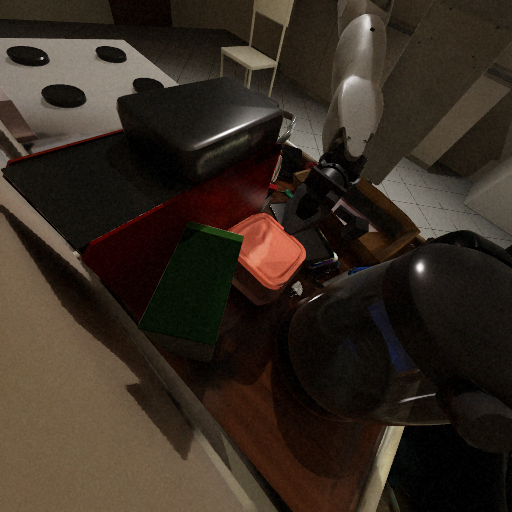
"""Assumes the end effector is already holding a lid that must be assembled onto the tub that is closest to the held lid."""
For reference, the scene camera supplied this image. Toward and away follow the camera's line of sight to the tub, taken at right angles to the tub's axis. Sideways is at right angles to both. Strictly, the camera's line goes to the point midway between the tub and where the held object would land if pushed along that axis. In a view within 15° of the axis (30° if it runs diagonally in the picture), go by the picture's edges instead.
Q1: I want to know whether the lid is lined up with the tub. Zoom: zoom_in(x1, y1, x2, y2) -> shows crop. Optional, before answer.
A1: zoom_in(190, 190, 350, 350)
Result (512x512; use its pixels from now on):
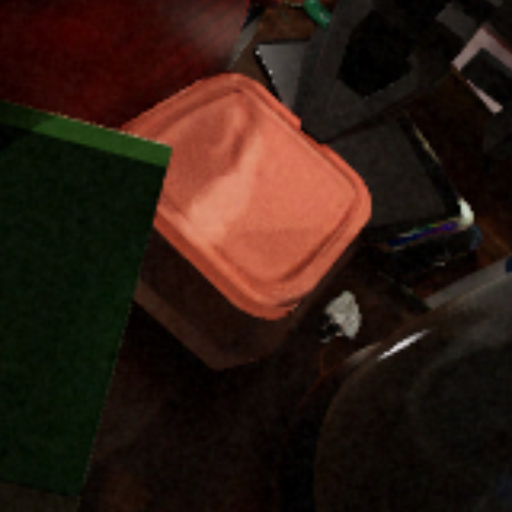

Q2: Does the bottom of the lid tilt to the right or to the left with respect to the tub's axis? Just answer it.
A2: Left

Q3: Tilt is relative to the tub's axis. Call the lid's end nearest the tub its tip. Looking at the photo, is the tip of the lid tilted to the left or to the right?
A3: To the left.

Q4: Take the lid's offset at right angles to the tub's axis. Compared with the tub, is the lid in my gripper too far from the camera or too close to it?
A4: It's too far from the camera.

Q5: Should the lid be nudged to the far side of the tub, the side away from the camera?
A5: No

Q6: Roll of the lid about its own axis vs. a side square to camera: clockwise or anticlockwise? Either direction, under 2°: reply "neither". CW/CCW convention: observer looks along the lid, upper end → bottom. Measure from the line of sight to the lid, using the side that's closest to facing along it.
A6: Clockwise

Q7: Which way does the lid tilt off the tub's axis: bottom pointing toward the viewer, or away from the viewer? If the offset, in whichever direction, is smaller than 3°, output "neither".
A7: Toward

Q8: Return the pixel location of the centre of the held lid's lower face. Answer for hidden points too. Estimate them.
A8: (245, 185)

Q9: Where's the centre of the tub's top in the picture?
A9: (236, 230)

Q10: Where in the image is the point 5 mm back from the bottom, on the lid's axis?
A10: (250, 178)

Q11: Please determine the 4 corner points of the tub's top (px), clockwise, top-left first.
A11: (82, 229), (223, 112), (375, 231), (253, 380)

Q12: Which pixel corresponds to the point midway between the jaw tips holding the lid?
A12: (302, 141)

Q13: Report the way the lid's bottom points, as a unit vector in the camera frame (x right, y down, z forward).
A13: [-0.42, 0.55, 0.72]

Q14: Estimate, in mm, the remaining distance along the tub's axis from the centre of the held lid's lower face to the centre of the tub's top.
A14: Can't tell exactly from this far: probably 0 to 21 mm. A closer look would help.

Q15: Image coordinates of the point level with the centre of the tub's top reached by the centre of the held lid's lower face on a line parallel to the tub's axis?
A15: (236, 205)
